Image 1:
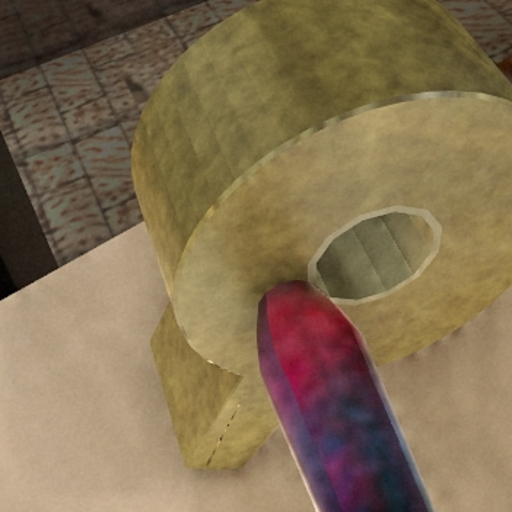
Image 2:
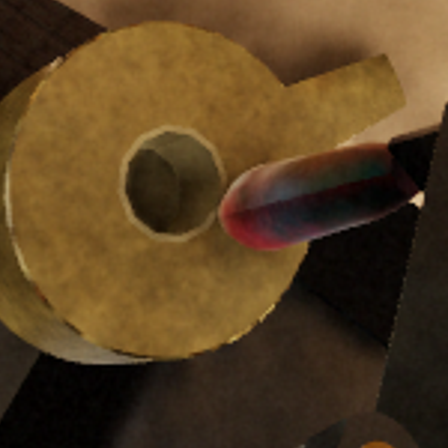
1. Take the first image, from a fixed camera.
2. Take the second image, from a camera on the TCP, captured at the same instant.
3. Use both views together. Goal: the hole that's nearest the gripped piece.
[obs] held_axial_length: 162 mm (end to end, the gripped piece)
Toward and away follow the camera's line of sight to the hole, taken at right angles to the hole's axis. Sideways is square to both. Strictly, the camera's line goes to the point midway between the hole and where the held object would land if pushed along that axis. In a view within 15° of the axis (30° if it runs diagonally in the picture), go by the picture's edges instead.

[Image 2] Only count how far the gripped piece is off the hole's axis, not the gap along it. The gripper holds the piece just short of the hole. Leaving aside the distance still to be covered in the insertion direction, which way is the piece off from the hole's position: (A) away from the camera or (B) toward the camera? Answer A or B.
A
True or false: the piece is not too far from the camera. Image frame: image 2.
False
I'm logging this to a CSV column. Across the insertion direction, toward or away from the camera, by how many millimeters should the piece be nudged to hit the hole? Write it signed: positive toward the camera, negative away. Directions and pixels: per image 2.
12
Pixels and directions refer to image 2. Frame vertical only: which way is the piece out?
Toward the bottom
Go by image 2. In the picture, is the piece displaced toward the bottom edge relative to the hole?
Yes
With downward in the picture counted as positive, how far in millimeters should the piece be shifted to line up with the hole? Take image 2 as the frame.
-10 mm
